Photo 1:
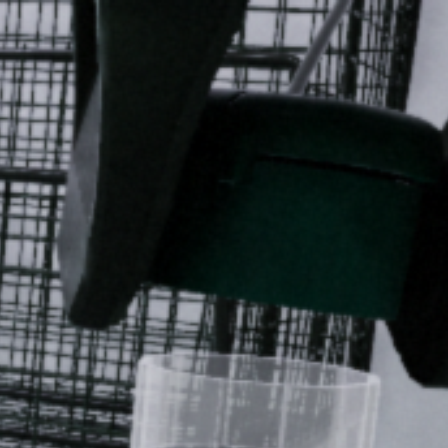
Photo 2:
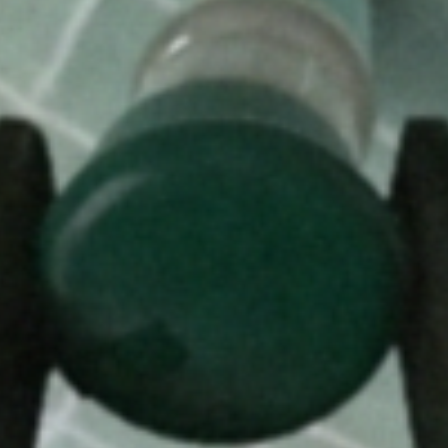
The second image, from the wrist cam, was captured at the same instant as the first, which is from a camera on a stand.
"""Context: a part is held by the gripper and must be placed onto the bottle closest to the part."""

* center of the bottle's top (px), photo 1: (257, 368)
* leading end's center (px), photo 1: (264, 299)
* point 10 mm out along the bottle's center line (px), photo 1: (265, 291)
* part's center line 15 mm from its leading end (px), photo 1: (286, 182)
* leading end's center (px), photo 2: (222, 211)
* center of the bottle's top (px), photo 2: (231, 181)
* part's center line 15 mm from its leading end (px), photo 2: (217, 271)
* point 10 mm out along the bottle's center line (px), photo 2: (221, 215)
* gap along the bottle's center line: 9 mm
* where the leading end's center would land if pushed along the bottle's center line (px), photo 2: (231, 182)
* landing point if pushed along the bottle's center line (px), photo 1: (257, 368)

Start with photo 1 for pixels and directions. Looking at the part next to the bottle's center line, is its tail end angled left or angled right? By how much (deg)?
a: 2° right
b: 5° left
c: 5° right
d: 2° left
c

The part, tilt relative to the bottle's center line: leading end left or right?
left

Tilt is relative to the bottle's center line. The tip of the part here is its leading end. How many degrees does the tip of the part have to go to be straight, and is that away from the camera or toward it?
2°, away from the camera

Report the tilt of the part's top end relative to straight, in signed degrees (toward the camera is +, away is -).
-2°

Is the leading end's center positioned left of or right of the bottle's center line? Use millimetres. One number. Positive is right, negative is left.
0

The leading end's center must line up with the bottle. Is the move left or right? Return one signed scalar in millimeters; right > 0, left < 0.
0

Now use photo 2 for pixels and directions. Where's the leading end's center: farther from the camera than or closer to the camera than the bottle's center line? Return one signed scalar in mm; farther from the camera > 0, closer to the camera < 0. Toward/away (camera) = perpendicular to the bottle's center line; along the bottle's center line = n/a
0
